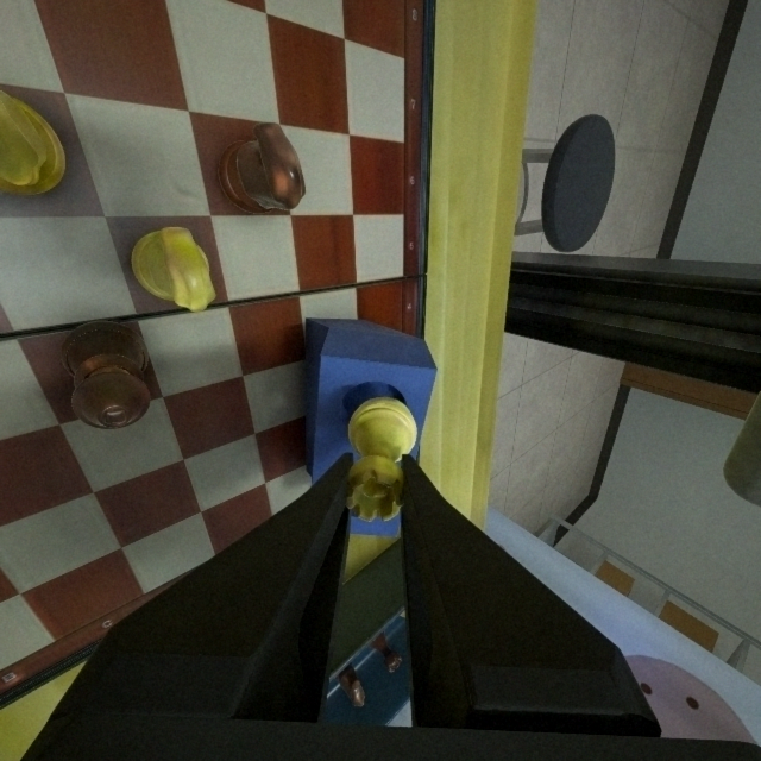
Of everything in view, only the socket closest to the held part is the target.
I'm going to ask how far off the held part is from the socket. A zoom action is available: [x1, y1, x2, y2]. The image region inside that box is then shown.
[270, 350, 480, 560]
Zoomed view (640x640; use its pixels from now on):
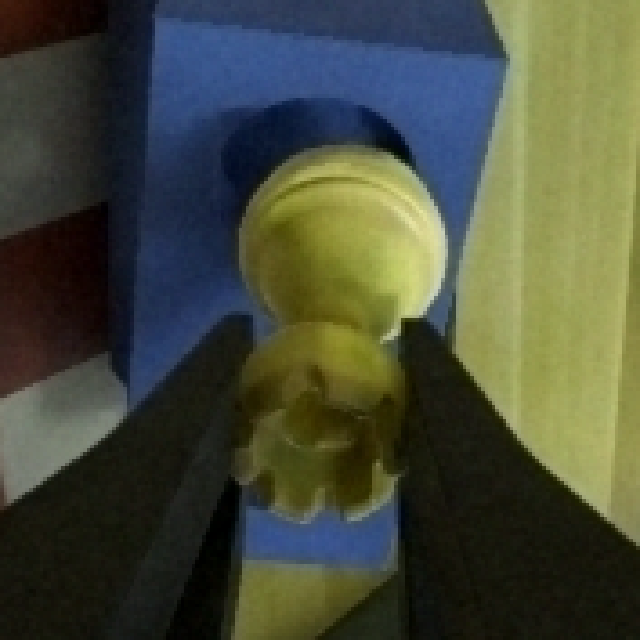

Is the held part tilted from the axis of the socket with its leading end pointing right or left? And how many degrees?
Right, 5.7°

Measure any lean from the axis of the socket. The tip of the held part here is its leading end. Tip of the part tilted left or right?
Right

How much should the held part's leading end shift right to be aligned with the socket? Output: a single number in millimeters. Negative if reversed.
-3.7

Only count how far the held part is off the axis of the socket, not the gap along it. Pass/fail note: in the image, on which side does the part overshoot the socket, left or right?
Right

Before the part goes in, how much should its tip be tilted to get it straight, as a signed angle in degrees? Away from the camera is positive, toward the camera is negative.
-4.4°

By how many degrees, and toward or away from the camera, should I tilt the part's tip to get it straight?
4.4 degrees, toward the camera.

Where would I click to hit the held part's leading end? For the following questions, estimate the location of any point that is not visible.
(345, 223)

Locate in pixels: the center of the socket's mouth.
(316, 187)

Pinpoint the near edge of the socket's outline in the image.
(311, 96)

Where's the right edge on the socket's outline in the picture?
(418, 182)

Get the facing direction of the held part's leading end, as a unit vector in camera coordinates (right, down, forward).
[0.07, -0.38, 0.92]

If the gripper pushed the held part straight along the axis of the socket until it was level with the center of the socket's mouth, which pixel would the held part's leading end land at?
(342, 173)
